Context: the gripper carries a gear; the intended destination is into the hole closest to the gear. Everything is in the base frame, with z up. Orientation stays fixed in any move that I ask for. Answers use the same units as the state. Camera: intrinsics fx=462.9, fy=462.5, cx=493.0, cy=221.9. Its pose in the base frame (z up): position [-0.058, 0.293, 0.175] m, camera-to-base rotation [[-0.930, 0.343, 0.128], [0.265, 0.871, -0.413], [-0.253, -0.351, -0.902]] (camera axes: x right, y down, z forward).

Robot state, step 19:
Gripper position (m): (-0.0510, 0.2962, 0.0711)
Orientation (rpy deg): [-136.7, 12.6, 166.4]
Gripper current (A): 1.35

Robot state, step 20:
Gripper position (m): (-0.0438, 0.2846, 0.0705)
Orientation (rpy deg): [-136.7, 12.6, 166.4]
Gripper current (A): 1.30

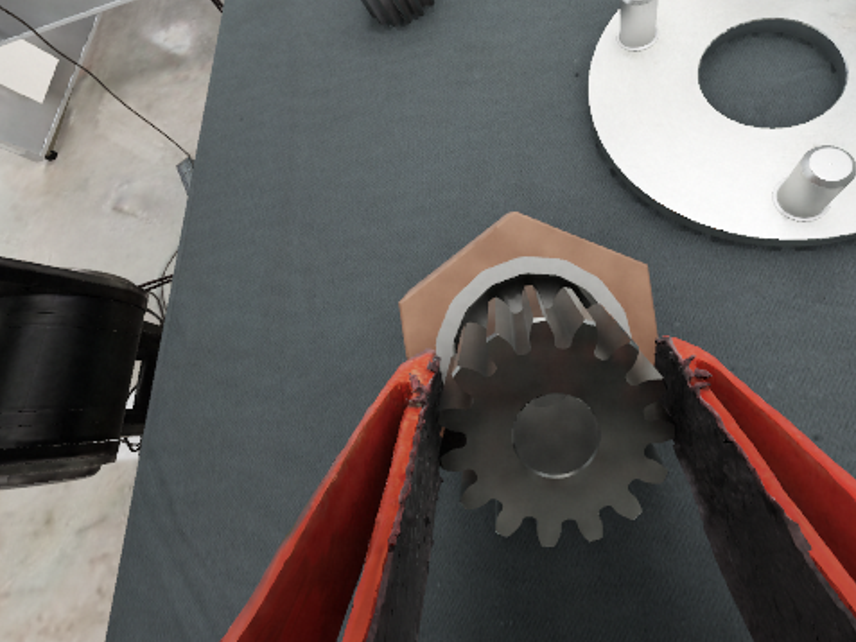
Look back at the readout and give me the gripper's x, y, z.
(-0.0438, 0.2846, 0.0705)
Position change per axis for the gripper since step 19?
(0.0072, -0.0116, -0.0006)
